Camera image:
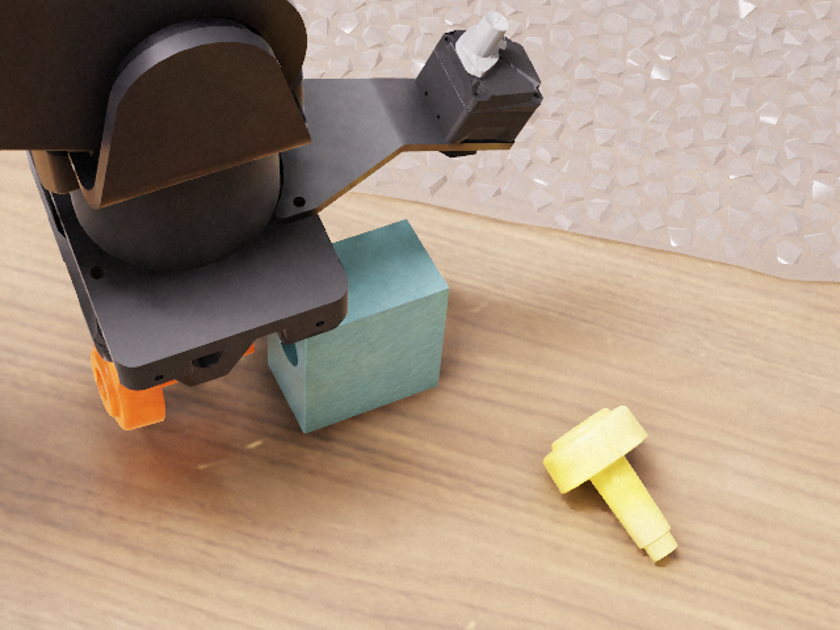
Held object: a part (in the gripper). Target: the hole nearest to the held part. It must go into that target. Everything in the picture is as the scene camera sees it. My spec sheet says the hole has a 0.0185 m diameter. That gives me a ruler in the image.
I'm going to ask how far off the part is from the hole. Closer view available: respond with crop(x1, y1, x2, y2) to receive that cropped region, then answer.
crop(210, 260, 350, 400)
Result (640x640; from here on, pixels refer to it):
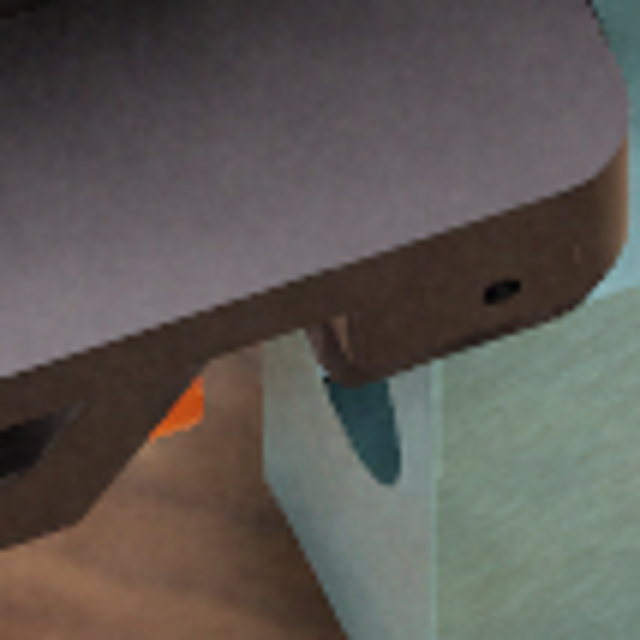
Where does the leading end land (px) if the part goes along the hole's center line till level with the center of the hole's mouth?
(300, 317)
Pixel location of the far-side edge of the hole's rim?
(320, 372)
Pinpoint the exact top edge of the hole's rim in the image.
(306, 239)
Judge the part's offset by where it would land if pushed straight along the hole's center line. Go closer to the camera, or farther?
Closer.
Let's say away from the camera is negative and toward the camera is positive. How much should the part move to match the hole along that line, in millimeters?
+9.4 mm
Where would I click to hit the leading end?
(181, 358)
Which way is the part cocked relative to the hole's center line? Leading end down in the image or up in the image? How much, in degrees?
down, 2°
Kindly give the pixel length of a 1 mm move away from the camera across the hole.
3.3
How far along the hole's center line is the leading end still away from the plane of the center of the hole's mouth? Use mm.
9.2 mm
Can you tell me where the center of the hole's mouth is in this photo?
(348, 363)
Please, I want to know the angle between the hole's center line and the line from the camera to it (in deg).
77°
